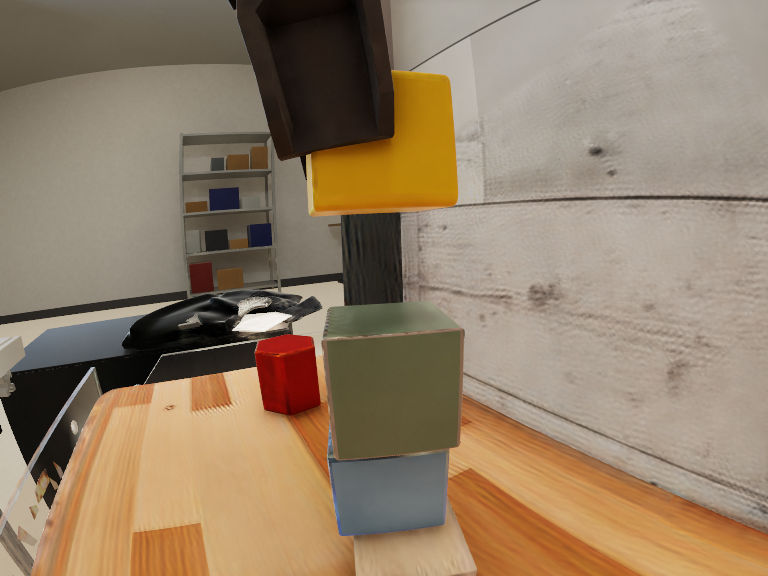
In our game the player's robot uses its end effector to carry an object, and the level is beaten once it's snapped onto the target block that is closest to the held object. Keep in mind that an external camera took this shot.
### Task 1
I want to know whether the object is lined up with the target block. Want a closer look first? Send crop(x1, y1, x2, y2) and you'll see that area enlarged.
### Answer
crop(230, 80, 570, 420)
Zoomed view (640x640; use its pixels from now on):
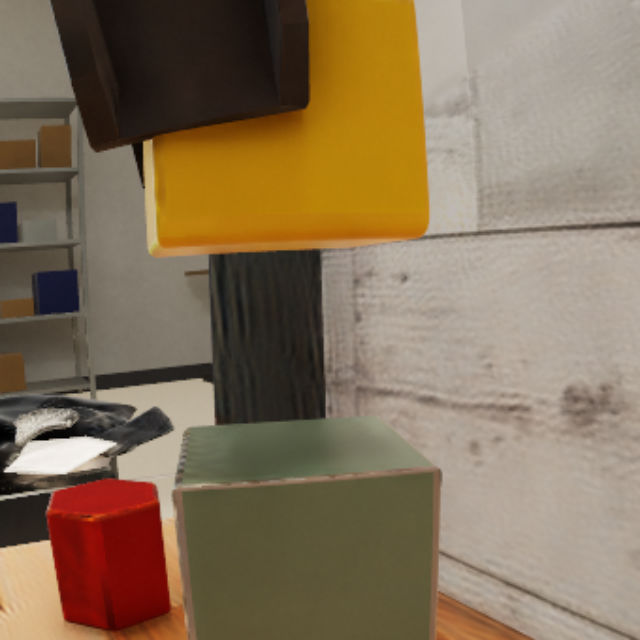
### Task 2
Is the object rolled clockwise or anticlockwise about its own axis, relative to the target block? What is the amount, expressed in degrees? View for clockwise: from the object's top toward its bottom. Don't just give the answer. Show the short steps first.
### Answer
Across its bottom, its midline runs from (151, 254) to (385, 243)
Matched to the target block, that would run from (152, 254) to (390, 242)
So it's rolled about 7° anticlockwise
=> 7° anticlockwise
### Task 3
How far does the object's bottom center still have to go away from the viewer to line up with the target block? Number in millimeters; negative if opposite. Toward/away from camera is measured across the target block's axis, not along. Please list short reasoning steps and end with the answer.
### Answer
Bottom at (272, 247), target block at (294, 444)
Gap along the axis ≈ 24.6 mm
Pushed straight on, it lands at (281, 445)
Its miss has a component of 0.6 px toward the viewer
Scale that way ≈ 1.93 px/mm
Offset = 0.6 / 1.93 = 0.3 mm
=> 0.3
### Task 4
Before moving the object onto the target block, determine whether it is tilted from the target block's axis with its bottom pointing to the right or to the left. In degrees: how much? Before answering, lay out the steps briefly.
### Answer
Bottom at (272, 247)
10 mm back along its center line: (268, 166)
If it were straight, that would be at (269, 166)
The difference has a component of 0.7 px to the left
At about 8.24 px/mm, that's 0.7 / 8.24 = 0.1 mm
Its top leans asin(0.1 / 10) = 1° that way, so its bottom points to the right
=> 1° right
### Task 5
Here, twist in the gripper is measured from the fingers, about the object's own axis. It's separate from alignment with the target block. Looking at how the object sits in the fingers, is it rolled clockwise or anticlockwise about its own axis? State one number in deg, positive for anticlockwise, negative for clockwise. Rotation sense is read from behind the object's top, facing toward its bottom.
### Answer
9
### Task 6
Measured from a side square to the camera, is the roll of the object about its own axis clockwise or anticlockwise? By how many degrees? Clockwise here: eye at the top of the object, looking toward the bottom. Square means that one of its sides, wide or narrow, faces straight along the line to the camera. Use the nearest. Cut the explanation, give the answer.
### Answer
12° anticlockwise
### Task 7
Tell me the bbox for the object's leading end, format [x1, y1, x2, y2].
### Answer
[148, 237, 433, 258]
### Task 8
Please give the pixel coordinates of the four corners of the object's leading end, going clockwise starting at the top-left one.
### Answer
(156, 247), (433, 237), (350, 248), (148, 258)
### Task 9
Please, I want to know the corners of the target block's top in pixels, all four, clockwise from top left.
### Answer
(183, 426), (381, 413), (445, 466), (168, 487)
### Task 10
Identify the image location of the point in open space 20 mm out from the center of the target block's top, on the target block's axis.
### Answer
(288, 284)
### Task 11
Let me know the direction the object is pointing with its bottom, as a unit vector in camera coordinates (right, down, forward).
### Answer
[0.05, 0.98, 0.17]
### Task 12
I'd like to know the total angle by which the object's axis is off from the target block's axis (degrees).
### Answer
1
